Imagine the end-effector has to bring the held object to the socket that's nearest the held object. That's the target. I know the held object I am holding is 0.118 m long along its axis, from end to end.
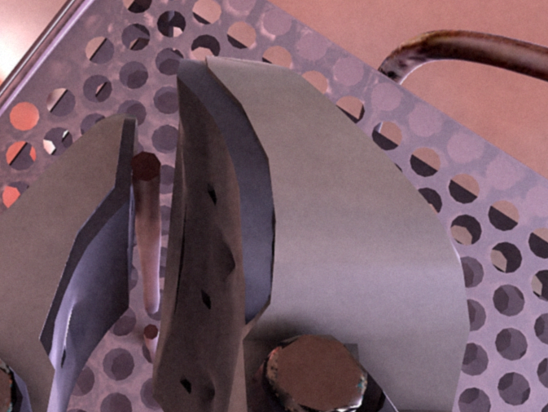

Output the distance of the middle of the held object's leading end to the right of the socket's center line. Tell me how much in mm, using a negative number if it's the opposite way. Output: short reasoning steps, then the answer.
Lower end at (151, 306), socket at (159, 305)
Gap along the axis ≈ 24.5 mm
Pushed straight in, it lands at (153, 314)
Its miss has a component of 6.6 px to the left
Scale that way ≈ 3.9 px/mm
Offset = 6.6 / 3.9 = 1.7 mm
Answer: -1.7

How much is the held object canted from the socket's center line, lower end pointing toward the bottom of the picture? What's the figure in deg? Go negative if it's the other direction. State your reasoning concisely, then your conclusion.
Lower end at (151, 306)
50 mm back along its center line: (150, 269)
If it were straight, that would be at (147, 283)
The difference has a component of 14.5 px toward the top of the picture
At about 5.55 px/mm, that's 14.5 / 5.55 = 2.6 mm
Its back end leans asin(2.6 / 50) = 3° that way, so its lower end points toward the bottom of the picture
Answer: +3

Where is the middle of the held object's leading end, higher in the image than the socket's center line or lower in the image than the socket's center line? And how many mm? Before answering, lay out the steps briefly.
Lower end at (151, 306), socket at (159, 305)
Gap along the axis ≈ 24.5 mm
Pushed straight in, it lands at (153, 314)
Its miss has a component of 9.5 px toward the bottom of the picture
Scale that way ≈ 3.96 px/mm
Offset = 9.5 / 3.96 = 2.4 mm
Answer: 2.4 mm lower

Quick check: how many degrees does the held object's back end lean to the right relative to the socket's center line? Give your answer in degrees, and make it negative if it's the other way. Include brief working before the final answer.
Lower end at (151, 306)
50 mm back along its center line: (150, 269)
If it were straight, that would be at (147, 283)
The difference has a component of 2.5 px to the right
At about 5.51 px/mm, that's 2.5 / 5.51 = 0.5 mm
Its back end leans asin(0.5 / 50) = 1° that way, so its lower end points to the left
Answer: +1
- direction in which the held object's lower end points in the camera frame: [0.02, 0.31, 0.95]
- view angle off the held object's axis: 8°
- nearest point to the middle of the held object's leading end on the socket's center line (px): (159, 296)
